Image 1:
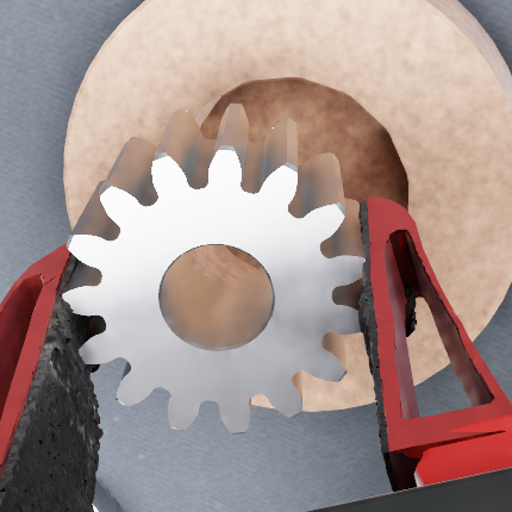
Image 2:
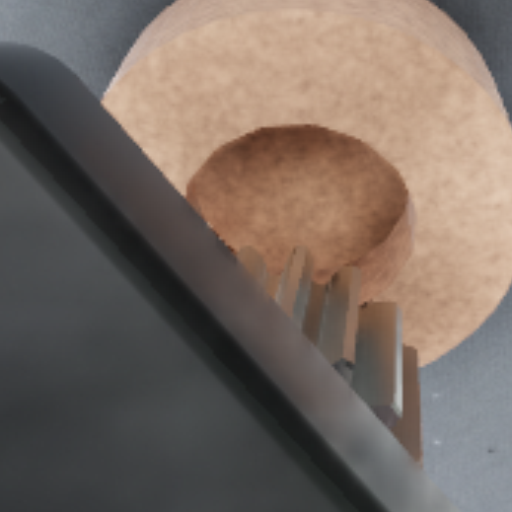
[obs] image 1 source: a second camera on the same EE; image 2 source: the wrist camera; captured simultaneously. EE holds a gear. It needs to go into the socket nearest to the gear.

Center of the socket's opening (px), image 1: [287, 198]
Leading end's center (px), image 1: [226, 235]
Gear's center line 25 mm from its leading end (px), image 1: [216, 297]
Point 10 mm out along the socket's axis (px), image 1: [276, 214]
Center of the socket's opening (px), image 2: [298, 227]
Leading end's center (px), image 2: [283, 364]
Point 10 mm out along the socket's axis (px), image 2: [295, 260]
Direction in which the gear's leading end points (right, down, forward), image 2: [0.12, -0.29, 0.95]
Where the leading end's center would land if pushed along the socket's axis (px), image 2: [293, 245]
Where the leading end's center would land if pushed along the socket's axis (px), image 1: [269, 182]
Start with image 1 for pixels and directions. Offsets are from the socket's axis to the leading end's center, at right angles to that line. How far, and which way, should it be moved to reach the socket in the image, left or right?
3.3 mm right
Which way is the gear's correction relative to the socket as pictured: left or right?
Right
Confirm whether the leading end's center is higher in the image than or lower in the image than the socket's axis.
Higher
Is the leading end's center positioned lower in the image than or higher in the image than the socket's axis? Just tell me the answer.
Higher
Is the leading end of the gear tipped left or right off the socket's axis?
Left
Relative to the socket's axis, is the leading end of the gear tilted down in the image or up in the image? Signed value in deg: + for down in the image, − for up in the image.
-1.4
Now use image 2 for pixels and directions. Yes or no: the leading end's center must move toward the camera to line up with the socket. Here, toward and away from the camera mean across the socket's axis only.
Yes
